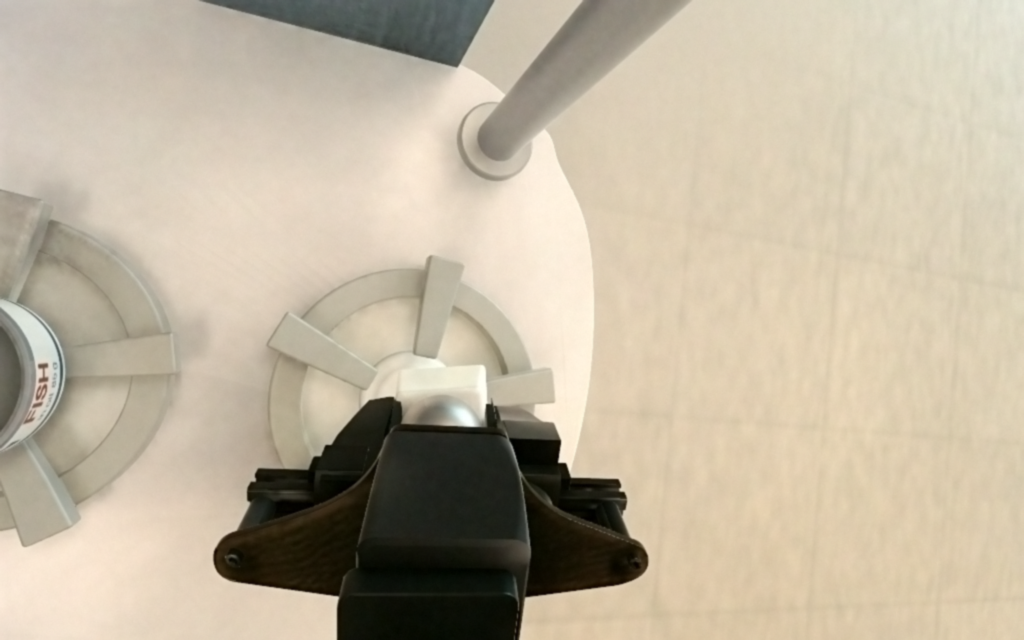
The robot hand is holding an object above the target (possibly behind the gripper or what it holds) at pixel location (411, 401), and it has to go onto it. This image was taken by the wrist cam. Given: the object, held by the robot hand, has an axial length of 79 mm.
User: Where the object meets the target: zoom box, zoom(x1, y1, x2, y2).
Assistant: zoom(280, 290, 480, 490)
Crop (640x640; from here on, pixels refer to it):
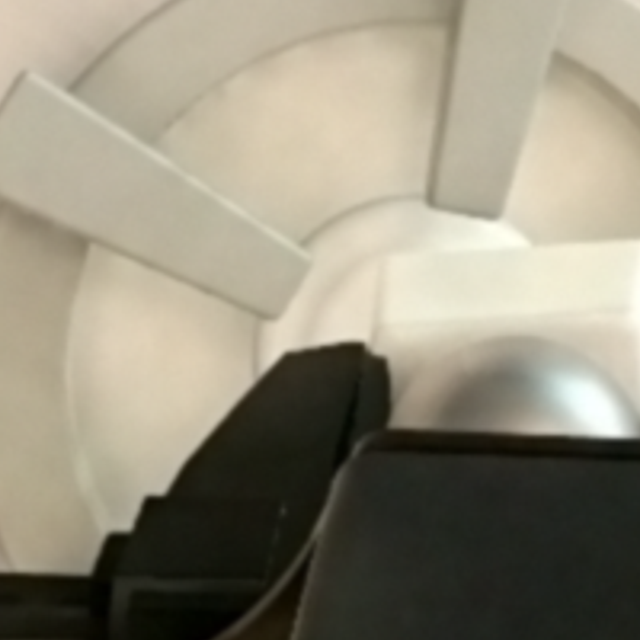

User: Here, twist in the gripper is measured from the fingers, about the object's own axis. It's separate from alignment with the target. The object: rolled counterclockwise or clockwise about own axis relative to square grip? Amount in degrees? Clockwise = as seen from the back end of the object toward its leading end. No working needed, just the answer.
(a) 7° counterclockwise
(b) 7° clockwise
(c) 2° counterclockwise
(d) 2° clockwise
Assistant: a

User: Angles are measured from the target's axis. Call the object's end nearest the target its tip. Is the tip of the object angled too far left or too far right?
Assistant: Too far right

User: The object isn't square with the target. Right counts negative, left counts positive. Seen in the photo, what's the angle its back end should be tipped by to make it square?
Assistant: -12°

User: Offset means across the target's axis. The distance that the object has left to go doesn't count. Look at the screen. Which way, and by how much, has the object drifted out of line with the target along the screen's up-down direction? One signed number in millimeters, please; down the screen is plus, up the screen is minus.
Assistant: -1.3 mm

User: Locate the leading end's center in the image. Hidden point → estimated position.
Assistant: [524, 386]

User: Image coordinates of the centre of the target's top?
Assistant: [419, 355]

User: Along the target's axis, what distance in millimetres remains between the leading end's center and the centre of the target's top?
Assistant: Hard to tell when looking along the axis: roughly 33 to 63 mm. A look from the side would settle it.

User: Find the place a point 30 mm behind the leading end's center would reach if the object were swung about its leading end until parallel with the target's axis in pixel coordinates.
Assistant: [577, 422]

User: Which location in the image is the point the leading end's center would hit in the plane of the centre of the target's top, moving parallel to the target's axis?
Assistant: [460, 345]
